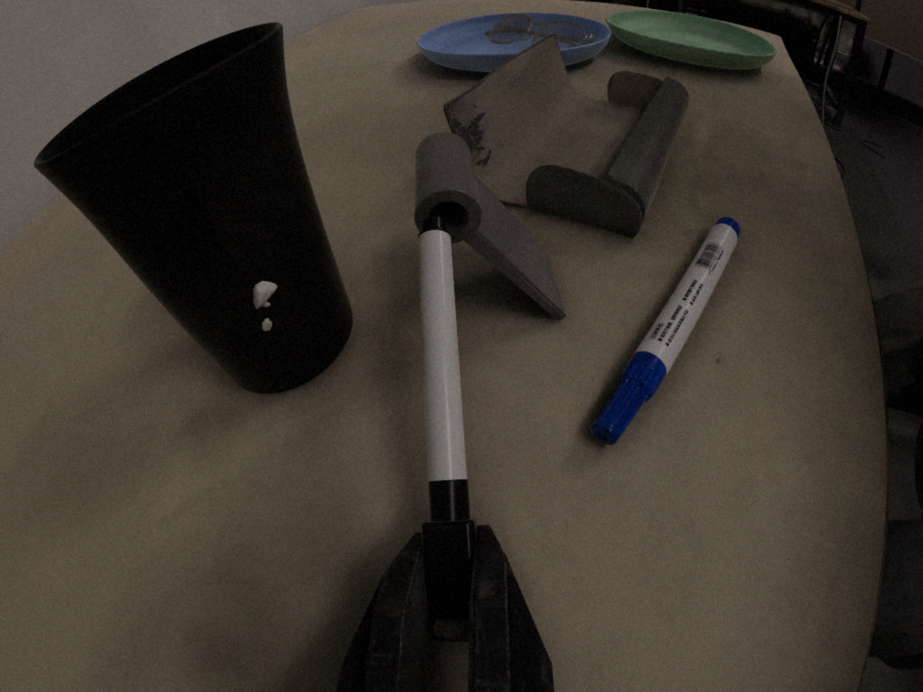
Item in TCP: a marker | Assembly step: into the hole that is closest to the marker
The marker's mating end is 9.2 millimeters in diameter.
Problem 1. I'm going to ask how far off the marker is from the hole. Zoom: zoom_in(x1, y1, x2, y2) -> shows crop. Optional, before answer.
zoom_in(320, 150, 500, 330)
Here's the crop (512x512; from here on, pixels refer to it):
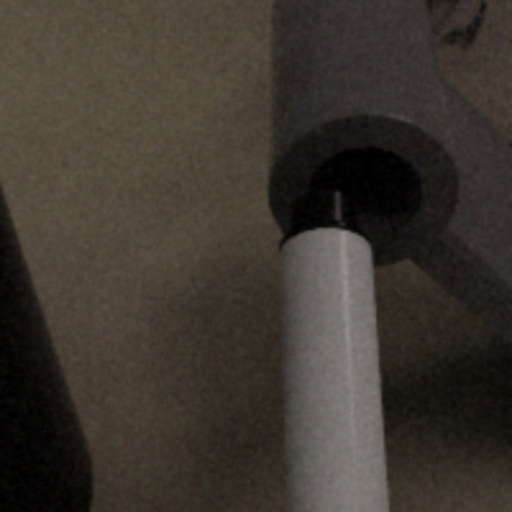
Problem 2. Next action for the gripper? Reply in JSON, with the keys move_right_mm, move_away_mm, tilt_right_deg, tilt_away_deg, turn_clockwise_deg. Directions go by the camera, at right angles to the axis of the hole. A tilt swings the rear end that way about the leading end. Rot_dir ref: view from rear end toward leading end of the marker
{"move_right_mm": 4.3, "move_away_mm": 1.2, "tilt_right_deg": 1, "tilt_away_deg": -21, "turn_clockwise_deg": 0}
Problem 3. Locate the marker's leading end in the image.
[323, 207]
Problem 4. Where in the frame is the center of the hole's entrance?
[364, 195]
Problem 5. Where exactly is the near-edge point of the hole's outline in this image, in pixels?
[362, 147]
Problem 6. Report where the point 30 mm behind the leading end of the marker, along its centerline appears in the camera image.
[336, 481]
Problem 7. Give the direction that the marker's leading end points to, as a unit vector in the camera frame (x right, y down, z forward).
[-0.07, -0.95, 0.31]
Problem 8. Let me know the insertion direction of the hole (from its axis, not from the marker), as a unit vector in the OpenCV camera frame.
[-0.07, -0.78, 0.63]
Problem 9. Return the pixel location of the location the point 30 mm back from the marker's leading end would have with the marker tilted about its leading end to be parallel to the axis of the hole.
[333, 414]
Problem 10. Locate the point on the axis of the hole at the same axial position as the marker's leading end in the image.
[366, 213]
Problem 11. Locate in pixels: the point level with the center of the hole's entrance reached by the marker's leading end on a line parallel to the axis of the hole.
[322, 188]
